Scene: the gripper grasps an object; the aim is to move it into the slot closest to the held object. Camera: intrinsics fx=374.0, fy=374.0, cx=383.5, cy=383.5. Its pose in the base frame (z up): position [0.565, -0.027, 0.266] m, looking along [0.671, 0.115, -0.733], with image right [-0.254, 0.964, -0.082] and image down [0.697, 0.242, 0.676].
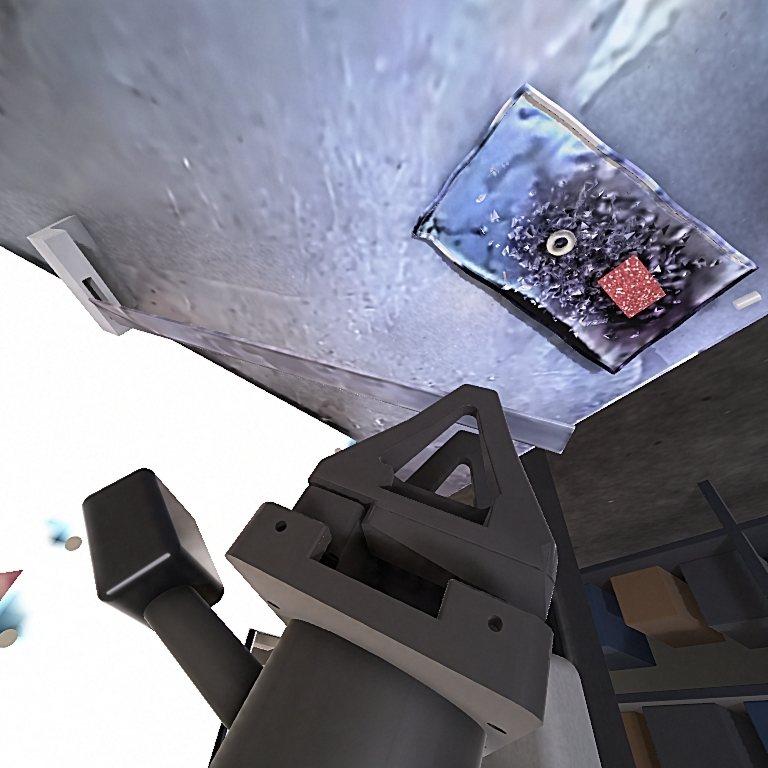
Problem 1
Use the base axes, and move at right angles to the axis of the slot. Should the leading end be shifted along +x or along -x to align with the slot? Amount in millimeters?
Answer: -x, 5.9 mm

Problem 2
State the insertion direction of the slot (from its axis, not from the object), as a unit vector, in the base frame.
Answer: [0.38, -0.80, -0.47]

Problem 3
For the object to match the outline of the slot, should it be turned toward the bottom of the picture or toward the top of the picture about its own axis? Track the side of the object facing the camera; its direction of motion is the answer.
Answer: Up

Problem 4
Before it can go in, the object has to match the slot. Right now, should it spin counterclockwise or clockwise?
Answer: clockwise

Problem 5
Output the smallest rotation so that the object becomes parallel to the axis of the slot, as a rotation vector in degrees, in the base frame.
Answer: [7, 0, 5]

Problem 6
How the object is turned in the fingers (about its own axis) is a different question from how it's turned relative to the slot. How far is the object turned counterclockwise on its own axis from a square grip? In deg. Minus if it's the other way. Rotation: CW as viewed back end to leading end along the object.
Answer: 17

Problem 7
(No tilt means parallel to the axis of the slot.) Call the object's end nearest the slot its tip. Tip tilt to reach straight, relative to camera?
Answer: 9° away from the camera.

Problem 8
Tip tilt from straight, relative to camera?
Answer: 9° toward the camera.
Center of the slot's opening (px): [101, 299]
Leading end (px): [105, 311]
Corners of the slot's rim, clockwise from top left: [81, 280], [90, 276], [120, 315], [112, 320]
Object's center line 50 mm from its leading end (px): [153, 325]
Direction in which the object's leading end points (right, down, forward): [-0.90, -0.24, 0.37]
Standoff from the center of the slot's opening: 10.2 mm
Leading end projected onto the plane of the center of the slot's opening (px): [98, 309]
